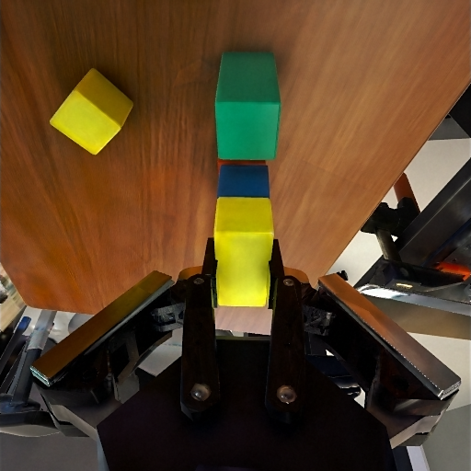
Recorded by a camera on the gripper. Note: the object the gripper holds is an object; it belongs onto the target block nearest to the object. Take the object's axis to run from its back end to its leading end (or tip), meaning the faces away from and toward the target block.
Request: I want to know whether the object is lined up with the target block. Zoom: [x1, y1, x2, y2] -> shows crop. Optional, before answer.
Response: [170, 160, 320, 310]
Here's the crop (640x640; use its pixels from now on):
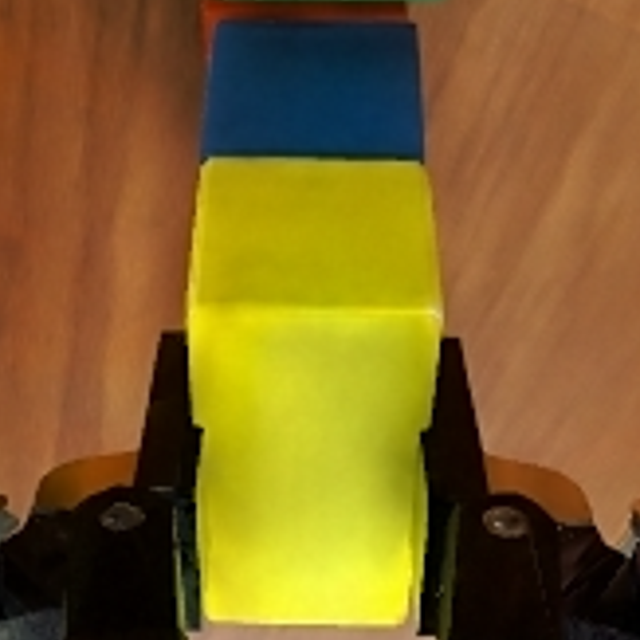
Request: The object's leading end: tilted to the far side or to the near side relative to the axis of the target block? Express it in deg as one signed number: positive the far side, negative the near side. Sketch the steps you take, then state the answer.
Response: Leading end at (309, 328)
20 mm back along its center line: (308, 433)
If it were straight, that would be at (308, 443)
The difference has a component of 9.2 px to the near side
At about 4.56 px/mm, that's 9.2 / 4.56 = 2.0 mm
Its back end leans asin(2.0 / 20) = 6° that way, so its leading end points to the far side
Final answer: 6
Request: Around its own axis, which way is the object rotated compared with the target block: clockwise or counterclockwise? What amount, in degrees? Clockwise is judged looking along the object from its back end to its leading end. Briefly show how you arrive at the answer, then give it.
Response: Across its leading end, its midline runs from (208, 326) to (411, 330)
Matched to the target block, that would run from (208, 327) to (411, 330)
So it's rolled about 0°
Final answer: 0°
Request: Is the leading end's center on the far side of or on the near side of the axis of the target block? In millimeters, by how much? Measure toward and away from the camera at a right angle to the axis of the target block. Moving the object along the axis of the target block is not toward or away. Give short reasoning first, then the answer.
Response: Leading end at (309, 328), target block at (308, 315)
Gap along the axis ≈ 4.1 mm
Pushed straight on, it lands at (309, 307)
Its miss has a component of 8.1 px to the near side
Scale that way ≈ 4.64 px/mm
Offset = 8.1 / 4.64 = 1.7 mm
Final answer: 1.7 mm to the near side
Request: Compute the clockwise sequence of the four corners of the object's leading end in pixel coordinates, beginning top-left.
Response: (201, 152), (428, 156), (397, 470), (214, 466)
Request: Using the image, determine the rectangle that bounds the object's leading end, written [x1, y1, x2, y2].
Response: [201, 152, 428, 470]
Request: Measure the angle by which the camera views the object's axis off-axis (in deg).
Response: 43
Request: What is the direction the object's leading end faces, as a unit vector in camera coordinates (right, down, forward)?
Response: [0.02, -0.68, 0.73]
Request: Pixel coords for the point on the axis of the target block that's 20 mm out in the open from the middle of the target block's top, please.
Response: (307, 426)
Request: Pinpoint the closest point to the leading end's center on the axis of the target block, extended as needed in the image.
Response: (308, 336)
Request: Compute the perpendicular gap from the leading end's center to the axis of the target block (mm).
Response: 1.8
